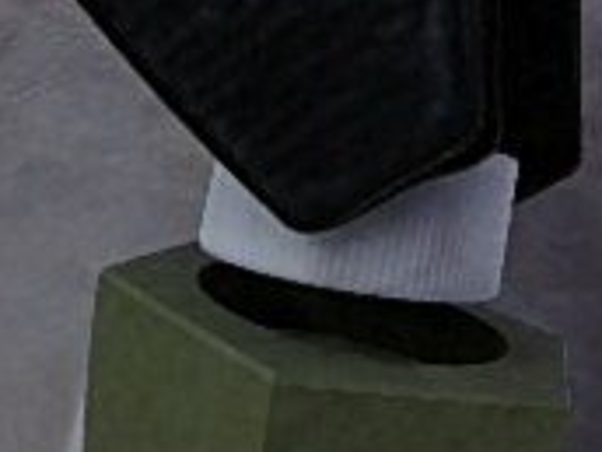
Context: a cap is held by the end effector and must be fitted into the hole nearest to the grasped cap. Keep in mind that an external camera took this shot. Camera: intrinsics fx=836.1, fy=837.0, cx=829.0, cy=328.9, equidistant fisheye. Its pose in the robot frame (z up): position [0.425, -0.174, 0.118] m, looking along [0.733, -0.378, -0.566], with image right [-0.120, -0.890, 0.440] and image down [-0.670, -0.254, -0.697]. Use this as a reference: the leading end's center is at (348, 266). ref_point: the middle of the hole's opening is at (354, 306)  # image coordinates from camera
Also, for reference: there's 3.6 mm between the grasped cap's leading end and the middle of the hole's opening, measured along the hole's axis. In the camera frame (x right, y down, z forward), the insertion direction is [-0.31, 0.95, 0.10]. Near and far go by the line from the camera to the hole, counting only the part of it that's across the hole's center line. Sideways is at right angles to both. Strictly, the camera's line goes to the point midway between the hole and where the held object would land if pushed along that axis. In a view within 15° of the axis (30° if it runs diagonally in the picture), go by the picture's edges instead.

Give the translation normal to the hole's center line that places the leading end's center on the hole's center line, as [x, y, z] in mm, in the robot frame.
[1.8, -0.9, -1.1]
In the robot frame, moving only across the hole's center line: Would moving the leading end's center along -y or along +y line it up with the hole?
-y
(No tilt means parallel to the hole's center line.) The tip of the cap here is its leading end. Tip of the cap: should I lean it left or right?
Left.
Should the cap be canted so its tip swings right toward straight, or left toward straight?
Left
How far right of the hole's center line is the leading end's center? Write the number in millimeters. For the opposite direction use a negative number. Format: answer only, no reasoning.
-1.3
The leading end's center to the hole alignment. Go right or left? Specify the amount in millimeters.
1.3 mm right
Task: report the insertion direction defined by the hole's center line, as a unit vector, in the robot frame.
[-0.52, 0.00, -0.85]
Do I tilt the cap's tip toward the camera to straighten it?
No.
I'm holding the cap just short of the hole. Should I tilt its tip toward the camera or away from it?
Away from the camera.
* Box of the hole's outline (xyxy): [197, 259, 509, 365]
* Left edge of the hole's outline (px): (201, 269)
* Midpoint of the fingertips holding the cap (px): (462, 178)
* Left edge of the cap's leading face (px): (201, 240)
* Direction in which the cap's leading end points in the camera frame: [-0.23, 0.97, 0.09]
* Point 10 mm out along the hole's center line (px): (382, 192)
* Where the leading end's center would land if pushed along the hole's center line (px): (339, 308)
